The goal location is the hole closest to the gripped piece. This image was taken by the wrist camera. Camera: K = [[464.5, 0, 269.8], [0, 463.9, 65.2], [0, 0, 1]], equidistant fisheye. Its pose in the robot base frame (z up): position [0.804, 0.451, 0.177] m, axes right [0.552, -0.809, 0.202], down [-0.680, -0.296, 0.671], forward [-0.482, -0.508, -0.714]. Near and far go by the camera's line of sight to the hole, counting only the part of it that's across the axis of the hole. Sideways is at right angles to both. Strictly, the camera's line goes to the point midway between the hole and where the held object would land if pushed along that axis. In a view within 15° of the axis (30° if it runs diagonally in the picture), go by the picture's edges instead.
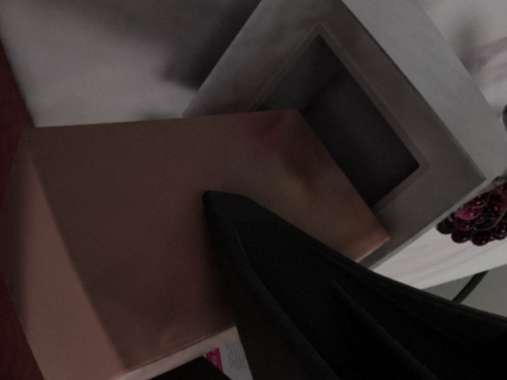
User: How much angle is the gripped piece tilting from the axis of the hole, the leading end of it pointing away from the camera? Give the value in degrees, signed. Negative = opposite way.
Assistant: 1
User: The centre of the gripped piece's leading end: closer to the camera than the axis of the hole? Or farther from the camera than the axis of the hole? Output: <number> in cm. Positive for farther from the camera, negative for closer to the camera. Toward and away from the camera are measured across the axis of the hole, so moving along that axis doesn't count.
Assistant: 1.55
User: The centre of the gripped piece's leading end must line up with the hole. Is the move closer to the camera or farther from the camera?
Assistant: closer
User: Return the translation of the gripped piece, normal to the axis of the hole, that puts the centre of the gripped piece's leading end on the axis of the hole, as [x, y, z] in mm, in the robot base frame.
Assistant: [22.4, 5.0, -12.8]
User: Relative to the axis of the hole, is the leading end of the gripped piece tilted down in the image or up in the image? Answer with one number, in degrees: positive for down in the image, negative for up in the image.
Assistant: -2
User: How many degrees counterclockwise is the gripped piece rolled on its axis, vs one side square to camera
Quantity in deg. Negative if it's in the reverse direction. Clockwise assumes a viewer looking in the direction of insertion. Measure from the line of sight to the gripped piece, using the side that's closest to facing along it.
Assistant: 17
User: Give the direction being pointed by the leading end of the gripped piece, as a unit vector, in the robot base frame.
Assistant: [-0.01, -0.92, -0.39]
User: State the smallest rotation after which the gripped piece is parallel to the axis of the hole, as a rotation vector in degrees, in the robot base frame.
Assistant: [-2, 0, 0]
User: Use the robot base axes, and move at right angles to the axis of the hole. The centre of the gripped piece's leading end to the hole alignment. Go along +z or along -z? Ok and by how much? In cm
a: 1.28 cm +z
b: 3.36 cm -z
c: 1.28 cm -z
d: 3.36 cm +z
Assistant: c
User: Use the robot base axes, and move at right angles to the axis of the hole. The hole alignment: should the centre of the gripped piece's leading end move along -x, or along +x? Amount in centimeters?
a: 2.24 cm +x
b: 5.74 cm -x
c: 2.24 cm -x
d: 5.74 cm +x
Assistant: a
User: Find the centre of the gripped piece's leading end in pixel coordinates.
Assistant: [292, 216]
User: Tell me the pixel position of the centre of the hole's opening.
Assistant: [311, 152]
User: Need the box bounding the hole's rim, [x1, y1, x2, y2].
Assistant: [230, 33, 420, 261]
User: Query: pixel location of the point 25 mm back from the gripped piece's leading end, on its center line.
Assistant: [245, 233]
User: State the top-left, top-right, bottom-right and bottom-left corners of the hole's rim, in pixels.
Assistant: [319, 33], [420, 165], [302, 261], [230, 141]
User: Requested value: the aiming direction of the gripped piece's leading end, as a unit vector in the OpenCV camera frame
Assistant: [0.66, 0.01, 0.75]
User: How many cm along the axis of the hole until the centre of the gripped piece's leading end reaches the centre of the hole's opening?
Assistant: 0.10 cm
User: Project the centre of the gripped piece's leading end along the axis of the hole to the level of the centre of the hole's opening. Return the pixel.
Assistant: [293, 216]
